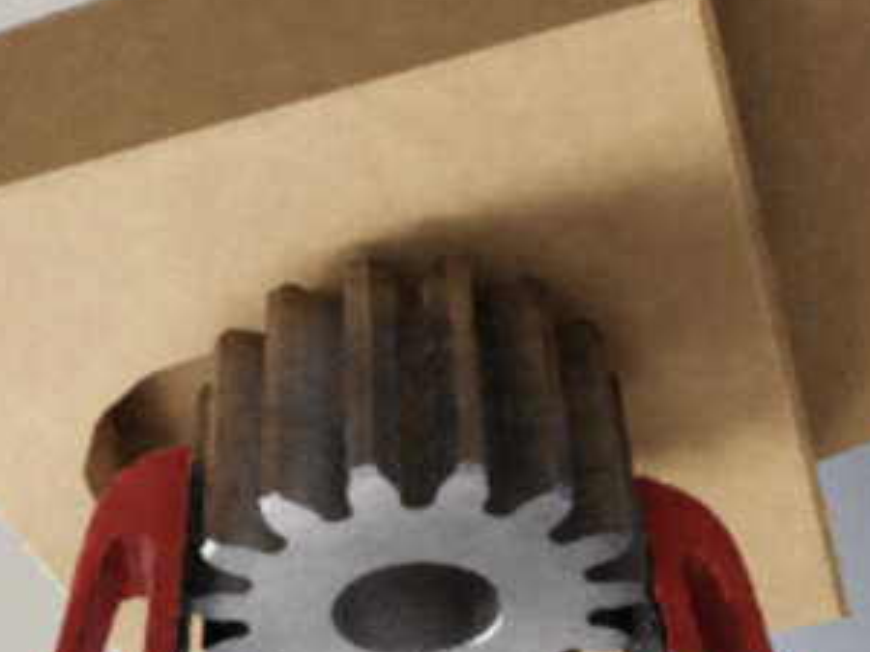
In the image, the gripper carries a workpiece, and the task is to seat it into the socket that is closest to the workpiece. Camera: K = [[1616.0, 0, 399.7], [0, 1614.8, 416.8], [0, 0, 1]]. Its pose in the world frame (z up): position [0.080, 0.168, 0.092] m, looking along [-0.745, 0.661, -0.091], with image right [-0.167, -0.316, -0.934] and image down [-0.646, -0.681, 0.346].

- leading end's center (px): (408, 400)
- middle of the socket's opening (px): (287, 483)
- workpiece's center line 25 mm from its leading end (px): (417, 608)
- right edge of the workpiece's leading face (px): (616, 400)
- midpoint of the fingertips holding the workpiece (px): (417, 473)
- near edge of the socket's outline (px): (283, 343)
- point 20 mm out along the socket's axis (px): (281, 637)
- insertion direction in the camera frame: [-0.01, -0.75, 0.66]
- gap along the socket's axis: 2.4 mm
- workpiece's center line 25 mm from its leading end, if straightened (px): (412, 606)
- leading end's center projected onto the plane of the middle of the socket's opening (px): (408, 382)
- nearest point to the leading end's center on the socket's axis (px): (287, 500)
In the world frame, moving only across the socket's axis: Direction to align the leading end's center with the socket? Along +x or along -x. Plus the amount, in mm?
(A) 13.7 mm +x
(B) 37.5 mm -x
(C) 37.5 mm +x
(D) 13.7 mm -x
D
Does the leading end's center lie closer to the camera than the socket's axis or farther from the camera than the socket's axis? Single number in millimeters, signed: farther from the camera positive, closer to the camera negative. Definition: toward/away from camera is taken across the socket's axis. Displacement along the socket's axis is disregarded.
-16.5
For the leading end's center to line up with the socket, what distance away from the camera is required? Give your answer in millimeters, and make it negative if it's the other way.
16.5
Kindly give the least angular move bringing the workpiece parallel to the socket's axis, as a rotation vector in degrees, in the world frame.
[-1, 0, 1]
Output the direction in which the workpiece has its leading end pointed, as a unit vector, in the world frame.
[0.01, 0.96, -0.29]
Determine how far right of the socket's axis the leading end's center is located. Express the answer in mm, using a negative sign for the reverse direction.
12.5
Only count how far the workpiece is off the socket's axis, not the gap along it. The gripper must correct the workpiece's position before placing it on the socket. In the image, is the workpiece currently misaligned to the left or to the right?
To the right
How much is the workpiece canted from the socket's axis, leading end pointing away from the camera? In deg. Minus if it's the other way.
0
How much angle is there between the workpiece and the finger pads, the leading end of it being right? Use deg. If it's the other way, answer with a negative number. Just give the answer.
0
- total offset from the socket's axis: 20.7 mm
